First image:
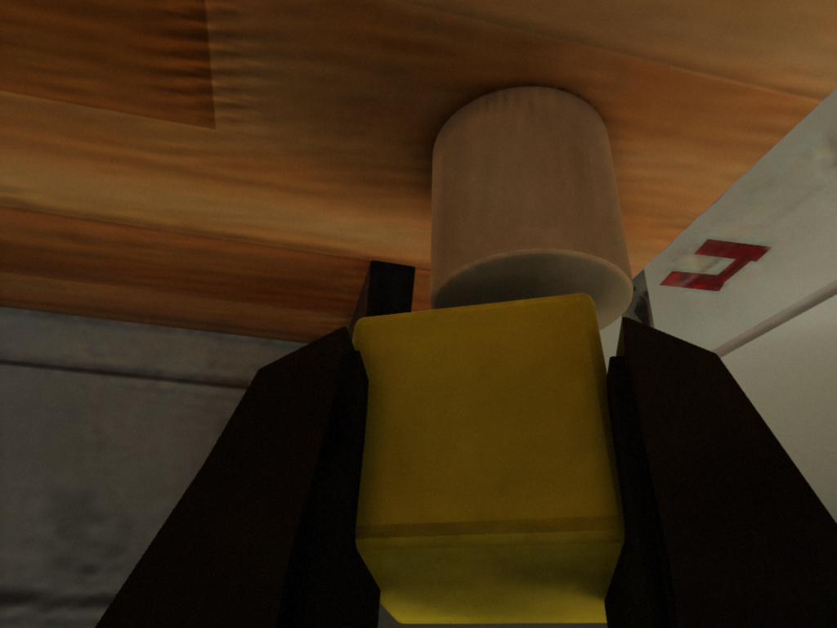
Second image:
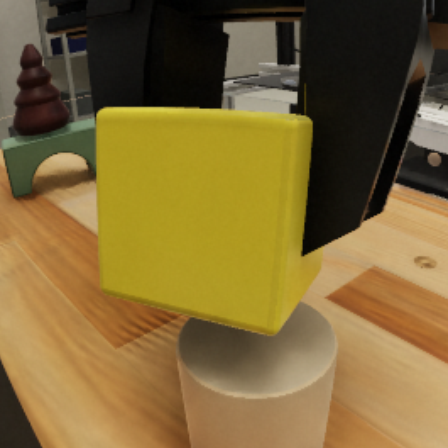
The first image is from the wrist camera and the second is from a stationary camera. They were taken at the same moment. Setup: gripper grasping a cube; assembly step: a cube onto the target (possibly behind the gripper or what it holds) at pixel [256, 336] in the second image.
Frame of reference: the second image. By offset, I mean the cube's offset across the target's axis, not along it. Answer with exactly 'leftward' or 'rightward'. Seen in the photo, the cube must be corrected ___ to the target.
rightward
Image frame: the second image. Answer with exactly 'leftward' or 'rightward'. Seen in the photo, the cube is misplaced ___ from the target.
leftward
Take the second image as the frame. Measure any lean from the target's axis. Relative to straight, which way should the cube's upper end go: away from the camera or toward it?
Its upper end should go toward the camera.
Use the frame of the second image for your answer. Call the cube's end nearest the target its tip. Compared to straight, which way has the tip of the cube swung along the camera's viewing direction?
Toward the camera
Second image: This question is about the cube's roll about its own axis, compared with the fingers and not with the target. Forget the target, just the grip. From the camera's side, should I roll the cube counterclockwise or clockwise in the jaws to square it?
clockwise
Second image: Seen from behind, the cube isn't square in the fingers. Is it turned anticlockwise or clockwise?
anticlockwise
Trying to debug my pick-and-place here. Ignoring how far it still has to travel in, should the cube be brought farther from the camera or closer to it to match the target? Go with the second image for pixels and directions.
Closer
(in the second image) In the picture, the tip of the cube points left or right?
left
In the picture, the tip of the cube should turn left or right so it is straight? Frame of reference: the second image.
right
